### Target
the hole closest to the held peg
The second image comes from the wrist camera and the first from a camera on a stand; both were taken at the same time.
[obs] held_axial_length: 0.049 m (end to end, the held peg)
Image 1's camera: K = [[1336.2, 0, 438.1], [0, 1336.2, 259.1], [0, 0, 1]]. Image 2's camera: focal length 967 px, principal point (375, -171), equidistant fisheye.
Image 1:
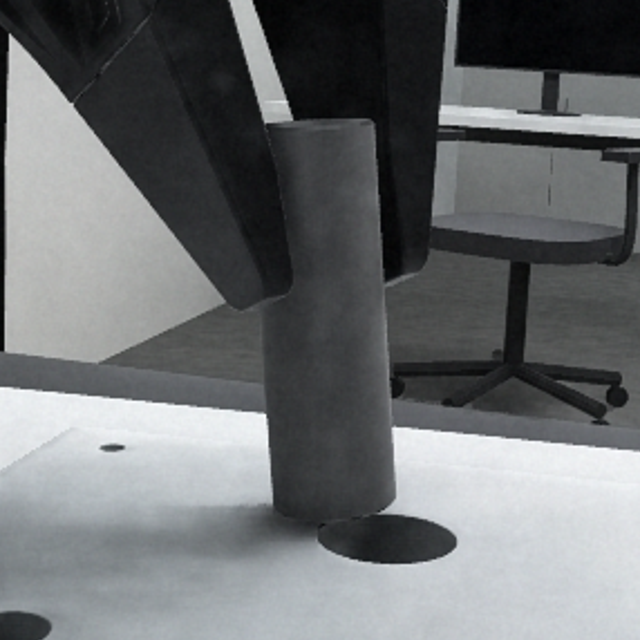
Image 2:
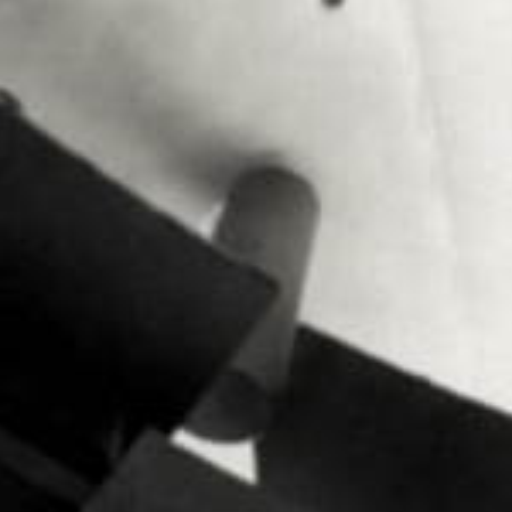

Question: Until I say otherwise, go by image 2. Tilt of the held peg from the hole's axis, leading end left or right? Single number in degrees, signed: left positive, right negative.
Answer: -4
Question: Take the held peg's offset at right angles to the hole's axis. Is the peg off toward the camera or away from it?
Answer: toward
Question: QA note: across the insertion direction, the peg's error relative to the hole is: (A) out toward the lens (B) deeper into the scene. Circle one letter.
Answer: A
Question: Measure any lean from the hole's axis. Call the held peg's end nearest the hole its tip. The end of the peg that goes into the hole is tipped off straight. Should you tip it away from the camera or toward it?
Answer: toward
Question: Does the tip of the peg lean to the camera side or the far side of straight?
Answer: It leans to the far side, by 5°.
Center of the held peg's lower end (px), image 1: (335, 502)
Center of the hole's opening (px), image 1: (387, 537)
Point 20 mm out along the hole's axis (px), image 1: (396, 380)
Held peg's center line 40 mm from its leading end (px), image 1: (314, 196)
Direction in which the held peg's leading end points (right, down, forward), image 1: [0.05, 0.99, 0.16]
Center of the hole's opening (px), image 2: (250, 236)
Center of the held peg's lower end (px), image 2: (274, 203)
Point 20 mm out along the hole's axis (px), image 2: (234, 316)
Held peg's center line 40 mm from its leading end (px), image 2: (227, 361)
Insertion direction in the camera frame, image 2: [0.02, -0.31, 0.95]
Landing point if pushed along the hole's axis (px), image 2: (275, 198)
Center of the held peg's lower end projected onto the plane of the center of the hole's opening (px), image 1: (334, 512)
